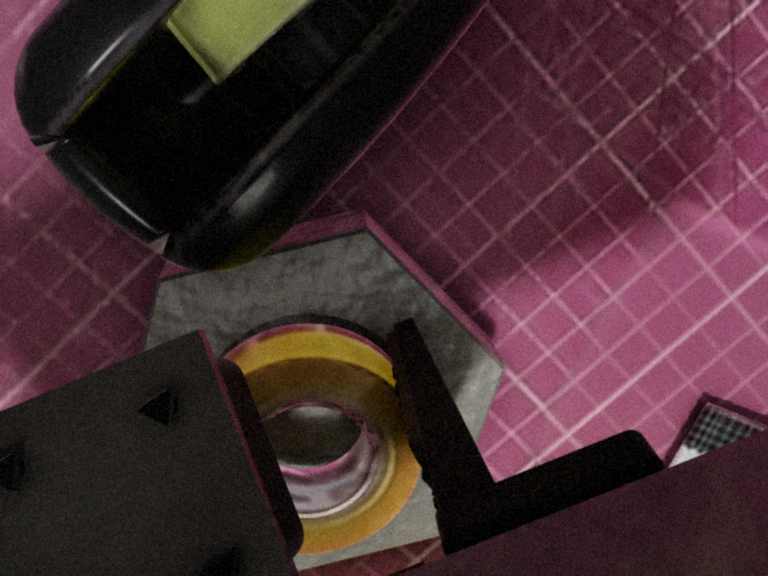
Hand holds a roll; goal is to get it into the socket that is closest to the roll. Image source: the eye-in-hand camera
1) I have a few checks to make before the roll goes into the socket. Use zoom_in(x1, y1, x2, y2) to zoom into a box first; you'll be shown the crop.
zoom_in(120, 206, 490, 576)
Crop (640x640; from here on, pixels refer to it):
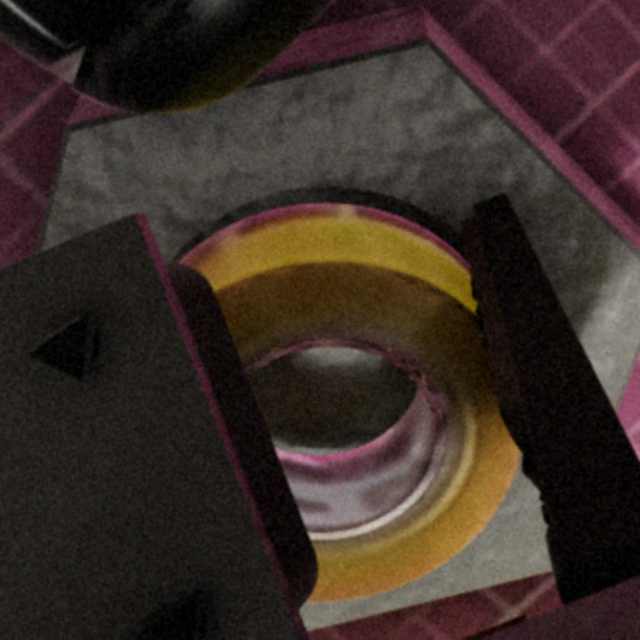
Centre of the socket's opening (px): (328, 364)
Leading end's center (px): (320, 368)
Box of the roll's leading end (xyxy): [133, 202, 502, 521]
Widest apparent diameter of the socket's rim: 380 px
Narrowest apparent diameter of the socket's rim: 339 px
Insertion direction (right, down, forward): [-0.08, -0.32, 0.94]
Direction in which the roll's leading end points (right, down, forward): [-0.12, -0.39, 0.91]
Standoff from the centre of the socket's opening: 5.3 mm
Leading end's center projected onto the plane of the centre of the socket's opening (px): (320, 349)
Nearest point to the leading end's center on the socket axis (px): (328, 384)
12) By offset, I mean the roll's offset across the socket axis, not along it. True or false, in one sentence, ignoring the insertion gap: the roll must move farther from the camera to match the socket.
True, it must move farther from the camera.
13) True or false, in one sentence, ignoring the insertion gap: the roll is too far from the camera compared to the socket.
False, it is not too far from the camera.
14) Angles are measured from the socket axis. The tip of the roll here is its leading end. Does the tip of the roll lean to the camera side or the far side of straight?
It leans to the camera side, by 4°.
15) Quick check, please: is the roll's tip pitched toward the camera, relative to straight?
Yes
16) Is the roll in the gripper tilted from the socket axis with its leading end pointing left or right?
Left
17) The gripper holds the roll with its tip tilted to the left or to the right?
The tip is tilted to the left.
